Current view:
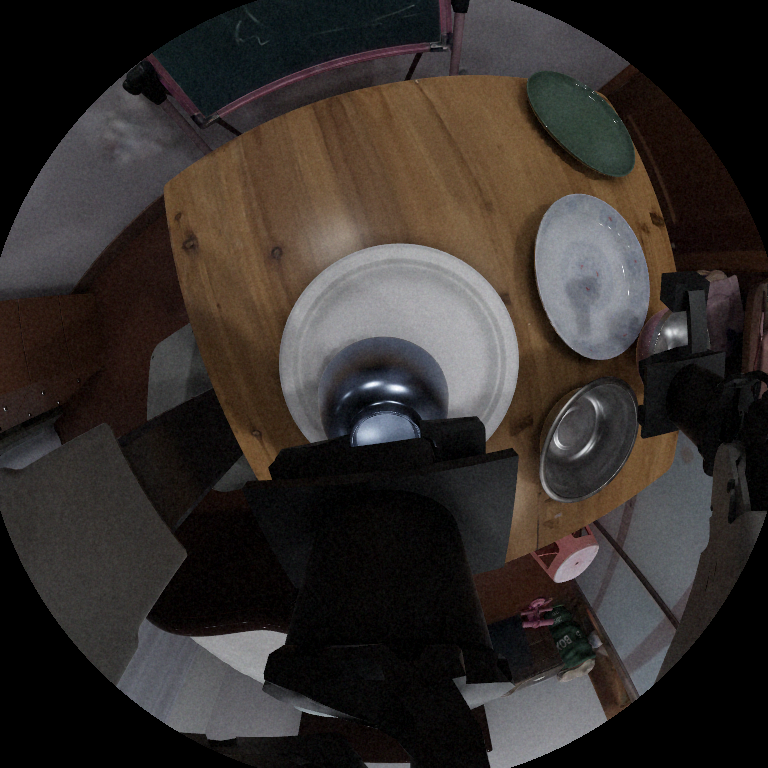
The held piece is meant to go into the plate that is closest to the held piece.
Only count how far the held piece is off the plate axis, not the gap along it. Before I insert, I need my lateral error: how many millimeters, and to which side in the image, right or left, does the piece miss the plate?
17.3 mm, left

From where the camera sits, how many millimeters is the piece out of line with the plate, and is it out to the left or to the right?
17.3 mm, to the left

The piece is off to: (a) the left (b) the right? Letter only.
a

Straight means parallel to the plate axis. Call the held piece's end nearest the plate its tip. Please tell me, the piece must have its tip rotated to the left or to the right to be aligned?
To the right.

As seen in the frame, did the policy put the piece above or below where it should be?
Below

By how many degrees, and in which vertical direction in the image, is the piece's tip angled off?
12.1° up

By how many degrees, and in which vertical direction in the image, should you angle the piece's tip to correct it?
12.1° down
